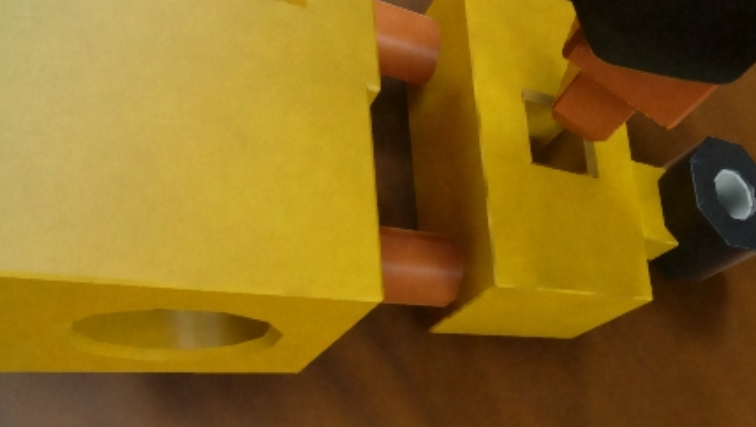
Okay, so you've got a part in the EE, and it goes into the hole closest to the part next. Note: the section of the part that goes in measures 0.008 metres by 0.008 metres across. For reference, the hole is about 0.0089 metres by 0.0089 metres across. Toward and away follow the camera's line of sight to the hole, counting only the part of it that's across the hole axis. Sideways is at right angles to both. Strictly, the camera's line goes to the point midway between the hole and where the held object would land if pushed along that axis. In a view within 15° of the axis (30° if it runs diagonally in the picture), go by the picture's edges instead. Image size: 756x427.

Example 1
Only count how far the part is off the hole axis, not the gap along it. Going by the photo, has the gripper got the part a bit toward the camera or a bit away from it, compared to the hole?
A bit away from the camera, 2 mm.
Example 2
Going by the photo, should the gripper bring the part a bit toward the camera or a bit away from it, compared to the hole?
A bit toward the camera, 2 mm.
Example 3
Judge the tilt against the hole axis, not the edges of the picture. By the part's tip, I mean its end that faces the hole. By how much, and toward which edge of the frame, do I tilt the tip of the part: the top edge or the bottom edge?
5° toward the top edge
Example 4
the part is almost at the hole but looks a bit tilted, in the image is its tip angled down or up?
its tip is angled down.
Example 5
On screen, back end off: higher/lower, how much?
Higher, 5°
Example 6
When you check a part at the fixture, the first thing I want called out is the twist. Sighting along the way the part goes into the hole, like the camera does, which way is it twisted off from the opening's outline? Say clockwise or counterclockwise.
clockwise
